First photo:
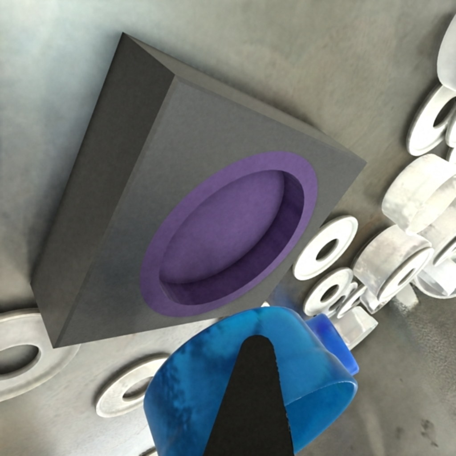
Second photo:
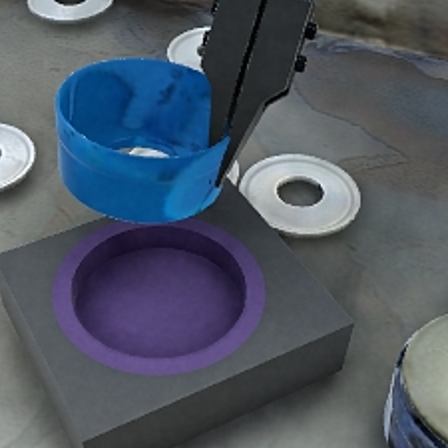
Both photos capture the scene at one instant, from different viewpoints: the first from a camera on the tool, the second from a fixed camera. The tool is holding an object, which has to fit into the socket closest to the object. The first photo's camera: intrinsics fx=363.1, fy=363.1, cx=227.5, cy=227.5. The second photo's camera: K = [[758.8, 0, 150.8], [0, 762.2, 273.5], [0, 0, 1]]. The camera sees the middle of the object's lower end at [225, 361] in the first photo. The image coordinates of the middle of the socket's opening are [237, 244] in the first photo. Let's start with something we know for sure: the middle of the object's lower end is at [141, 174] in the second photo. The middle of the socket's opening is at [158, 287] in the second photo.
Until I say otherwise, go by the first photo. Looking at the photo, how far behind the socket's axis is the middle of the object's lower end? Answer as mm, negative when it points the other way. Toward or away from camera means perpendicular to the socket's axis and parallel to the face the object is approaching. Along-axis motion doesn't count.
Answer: +10.2
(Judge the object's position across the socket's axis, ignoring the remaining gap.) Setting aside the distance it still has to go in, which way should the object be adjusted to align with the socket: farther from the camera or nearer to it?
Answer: Nearer
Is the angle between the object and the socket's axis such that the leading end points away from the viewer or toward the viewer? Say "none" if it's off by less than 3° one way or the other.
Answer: away
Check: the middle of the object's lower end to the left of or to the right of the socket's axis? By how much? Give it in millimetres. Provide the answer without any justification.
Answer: left, 27.4 mm
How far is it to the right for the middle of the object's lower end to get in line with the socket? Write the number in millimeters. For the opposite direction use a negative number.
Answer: +27.4
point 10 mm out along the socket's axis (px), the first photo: [254, 263]
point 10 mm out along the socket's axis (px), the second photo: [158, 267]
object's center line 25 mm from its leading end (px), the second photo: [147, 112]
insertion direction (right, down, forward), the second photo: [0.02, 0.68, 0.74]
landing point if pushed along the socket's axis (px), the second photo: [143, 229]
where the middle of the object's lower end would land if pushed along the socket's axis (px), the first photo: [186, 302]
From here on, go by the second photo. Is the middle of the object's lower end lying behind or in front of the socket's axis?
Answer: behind
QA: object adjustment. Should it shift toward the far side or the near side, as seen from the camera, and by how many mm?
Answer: Near side, 28.8 mm
